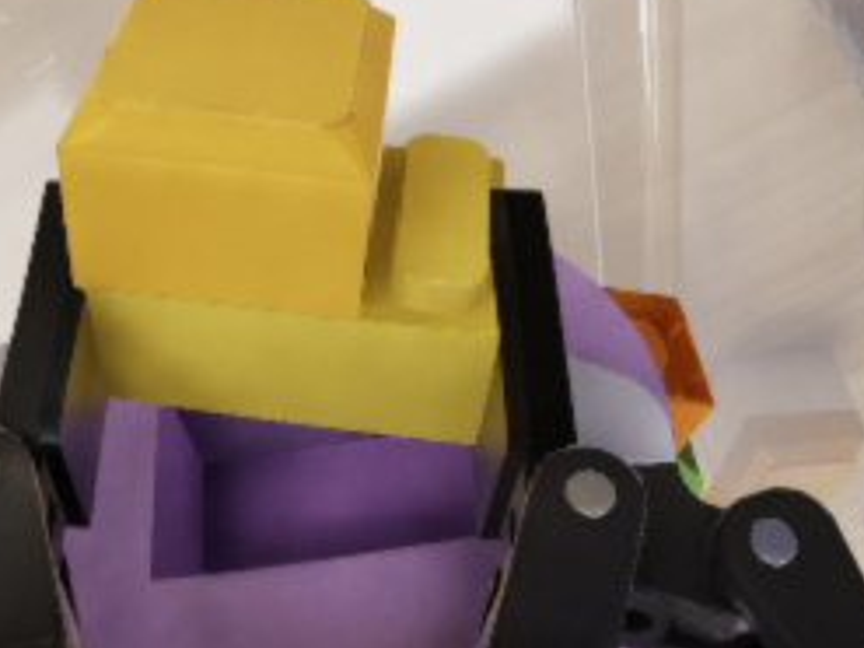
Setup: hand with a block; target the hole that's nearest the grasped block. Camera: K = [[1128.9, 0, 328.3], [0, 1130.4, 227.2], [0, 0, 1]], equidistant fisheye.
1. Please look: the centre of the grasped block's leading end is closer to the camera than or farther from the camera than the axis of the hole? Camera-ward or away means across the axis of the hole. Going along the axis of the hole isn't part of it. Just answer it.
Farther
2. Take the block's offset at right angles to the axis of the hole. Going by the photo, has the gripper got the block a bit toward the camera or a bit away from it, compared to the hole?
A bit away from the camera, 6.6 mm.
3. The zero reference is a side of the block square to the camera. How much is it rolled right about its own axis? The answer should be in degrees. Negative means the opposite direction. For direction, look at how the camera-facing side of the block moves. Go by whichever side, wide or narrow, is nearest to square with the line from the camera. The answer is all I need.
-5
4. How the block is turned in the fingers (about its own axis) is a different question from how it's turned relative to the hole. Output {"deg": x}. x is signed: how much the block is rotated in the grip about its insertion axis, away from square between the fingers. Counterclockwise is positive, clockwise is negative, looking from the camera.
{"deg": -6}
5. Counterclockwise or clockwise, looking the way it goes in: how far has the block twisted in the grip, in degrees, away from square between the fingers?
clockwise, 6 degrees
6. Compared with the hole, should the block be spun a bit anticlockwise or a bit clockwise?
anticlockwise
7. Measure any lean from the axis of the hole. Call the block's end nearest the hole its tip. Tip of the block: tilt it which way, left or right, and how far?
15° to the right
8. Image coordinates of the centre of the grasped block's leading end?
[299, 328]
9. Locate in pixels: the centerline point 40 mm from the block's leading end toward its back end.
[313, 69]
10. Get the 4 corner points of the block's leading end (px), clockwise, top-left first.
[147, 226], [484, 266], [478, 446], [89, 395]
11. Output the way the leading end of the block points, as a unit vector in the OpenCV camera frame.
[-0.06, 0.75, 0.66]
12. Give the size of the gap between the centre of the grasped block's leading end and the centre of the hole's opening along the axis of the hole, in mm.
18.5 mm
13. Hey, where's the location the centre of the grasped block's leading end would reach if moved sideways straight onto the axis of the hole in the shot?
[299, 369]
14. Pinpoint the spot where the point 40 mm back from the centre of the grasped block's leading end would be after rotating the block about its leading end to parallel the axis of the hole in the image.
[218, 89]
